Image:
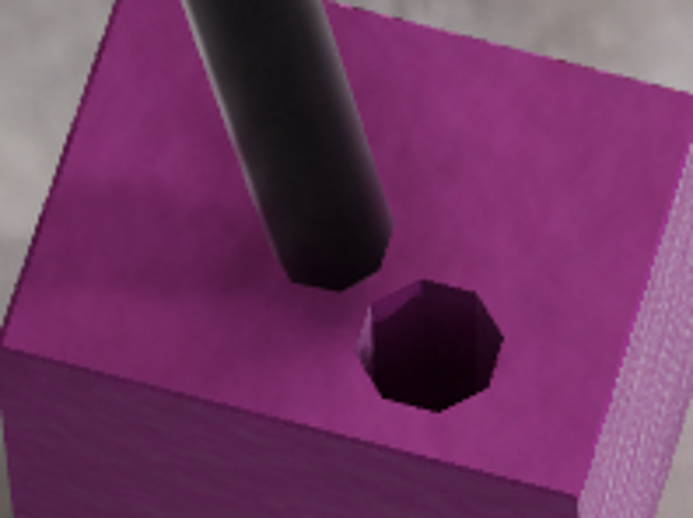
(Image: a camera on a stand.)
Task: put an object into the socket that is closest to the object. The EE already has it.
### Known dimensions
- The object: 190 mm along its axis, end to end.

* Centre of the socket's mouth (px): (429, 345)
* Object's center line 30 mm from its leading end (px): (262, 31)
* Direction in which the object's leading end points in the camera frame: [0.11, 0.46, 0.88]
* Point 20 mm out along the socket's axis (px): (427, 213)
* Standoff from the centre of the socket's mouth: 3 mm
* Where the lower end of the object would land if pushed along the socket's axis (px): (337, 268)
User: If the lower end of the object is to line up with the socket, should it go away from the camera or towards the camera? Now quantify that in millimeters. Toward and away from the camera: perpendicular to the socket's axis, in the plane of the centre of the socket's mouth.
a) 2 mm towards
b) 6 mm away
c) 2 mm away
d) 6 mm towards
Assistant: d
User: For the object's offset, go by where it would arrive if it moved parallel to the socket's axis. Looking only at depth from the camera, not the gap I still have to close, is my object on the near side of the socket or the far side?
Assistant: It's on the far side.
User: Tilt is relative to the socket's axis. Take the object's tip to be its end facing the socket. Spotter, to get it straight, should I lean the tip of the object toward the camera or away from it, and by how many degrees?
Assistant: Away from the camera, 2°
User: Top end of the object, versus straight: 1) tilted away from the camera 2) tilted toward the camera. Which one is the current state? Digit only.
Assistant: 1
